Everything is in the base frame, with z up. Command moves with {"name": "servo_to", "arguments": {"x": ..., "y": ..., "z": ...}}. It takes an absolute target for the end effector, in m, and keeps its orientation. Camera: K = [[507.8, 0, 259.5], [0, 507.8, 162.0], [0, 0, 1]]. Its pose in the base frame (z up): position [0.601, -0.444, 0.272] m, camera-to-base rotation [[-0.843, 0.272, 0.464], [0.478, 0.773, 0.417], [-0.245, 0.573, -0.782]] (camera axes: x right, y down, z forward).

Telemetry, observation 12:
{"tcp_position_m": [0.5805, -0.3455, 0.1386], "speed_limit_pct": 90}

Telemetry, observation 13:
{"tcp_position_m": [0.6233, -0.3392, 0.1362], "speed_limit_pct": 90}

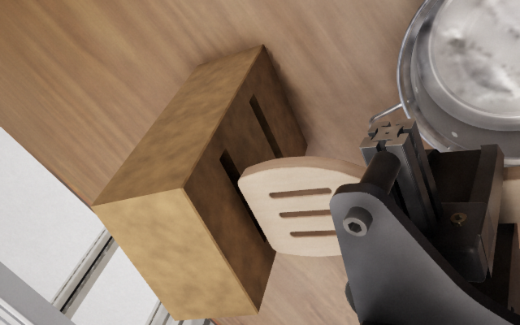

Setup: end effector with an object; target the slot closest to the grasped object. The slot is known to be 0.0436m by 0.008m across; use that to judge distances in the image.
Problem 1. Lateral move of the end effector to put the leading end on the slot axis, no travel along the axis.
{"name": "servo_to", "arguments": {"x": 0.6229, "y": -0.3430, "z": 0.1306}}
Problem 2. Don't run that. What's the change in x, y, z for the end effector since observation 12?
[0.0428, 0.0063, -0.0024]
